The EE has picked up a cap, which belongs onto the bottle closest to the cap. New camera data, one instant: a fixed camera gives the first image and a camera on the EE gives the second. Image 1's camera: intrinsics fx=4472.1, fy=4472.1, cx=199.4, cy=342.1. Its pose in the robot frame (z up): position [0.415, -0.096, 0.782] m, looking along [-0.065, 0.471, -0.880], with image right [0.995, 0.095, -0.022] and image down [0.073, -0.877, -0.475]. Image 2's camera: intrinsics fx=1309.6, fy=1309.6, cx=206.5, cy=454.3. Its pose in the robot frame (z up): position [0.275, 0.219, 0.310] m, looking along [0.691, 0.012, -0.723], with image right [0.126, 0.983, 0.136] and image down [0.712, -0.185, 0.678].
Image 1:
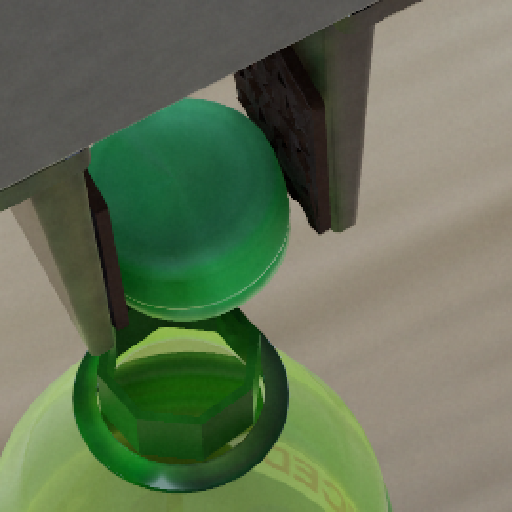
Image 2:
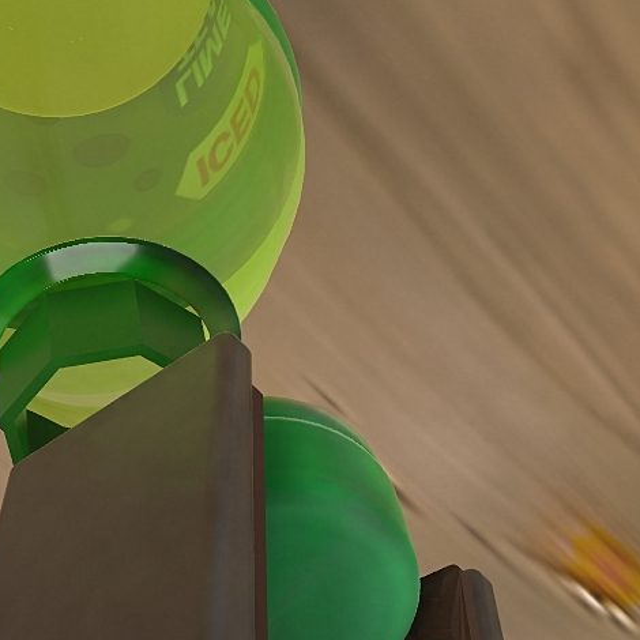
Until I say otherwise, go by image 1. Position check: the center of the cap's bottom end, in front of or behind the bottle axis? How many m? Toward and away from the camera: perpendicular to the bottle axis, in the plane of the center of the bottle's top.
behind, 0.012 m
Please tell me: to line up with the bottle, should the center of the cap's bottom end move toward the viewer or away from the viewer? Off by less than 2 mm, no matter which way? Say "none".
toward
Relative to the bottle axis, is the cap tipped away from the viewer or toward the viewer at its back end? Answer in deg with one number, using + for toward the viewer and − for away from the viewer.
-1
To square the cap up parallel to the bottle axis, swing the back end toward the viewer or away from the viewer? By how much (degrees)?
toward, 1°
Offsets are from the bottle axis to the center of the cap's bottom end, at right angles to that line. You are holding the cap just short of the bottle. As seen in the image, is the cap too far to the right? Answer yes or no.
Yes
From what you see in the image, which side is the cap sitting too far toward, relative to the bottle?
The right
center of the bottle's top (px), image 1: [178, 352]
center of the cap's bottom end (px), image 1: [191, 233]
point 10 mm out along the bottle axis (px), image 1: [176, 319]
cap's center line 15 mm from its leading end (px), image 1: [175, 180]
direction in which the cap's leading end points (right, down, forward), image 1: [0.14, 0.48, 0.86]
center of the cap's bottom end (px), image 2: [243, 516]
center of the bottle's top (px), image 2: [114, 434]
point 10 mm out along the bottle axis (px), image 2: [122, 498]
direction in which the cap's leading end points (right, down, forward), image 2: [-0.12, -0.58, 0.80]
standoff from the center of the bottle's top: 0.015 m
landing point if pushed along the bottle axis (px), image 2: [222, 420]
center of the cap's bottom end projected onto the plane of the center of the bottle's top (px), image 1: [193, 282]
